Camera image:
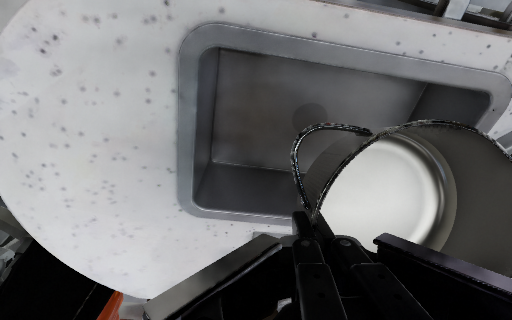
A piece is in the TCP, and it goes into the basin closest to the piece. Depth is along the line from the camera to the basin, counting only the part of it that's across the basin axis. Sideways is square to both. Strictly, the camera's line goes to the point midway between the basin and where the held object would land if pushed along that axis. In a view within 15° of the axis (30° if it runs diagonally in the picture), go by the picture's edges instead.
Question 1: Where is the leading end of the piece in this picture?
x=368, y=204
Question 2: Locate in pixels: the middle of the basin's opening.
x=324, y=159
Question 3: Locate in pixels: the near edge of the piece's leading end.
x=335, y=147
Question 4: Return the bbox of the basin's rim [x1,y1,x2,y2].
[191, 43, 499, 230]
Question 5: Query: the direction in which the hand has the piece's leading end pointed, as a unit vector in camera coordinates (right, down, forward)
[-0.10, -0.14, 0.99]
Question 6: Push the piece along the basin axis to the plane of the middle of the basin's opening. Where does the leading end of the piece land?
x=351, y=167
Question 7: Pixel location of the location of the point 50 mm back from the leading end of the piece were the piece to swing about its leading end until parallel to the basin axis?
x=396, y=262
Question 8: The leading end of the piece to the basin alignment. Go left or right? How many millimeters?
left, 18.2 mm
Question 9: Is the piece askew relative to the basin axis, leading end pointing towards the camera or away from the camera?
away
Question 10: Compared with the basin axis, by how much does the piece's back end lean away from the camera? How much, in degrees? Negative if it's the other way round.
-24
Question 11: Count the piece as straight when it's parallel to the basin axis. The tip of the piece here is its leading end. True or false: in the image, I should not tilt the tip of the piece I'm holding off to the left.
True
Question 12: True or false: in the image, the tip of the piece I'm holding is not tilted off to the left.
False
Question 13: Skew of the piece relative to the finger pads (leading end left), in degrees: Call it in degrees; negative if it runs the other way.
5
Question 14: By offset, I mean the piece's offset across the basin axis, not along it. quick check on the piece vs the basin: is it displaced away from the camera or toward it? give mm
away from the camera, 19.6 mm
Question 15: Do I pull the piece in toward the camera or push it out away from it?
Pull it in toward the camera, 19.6 mm.
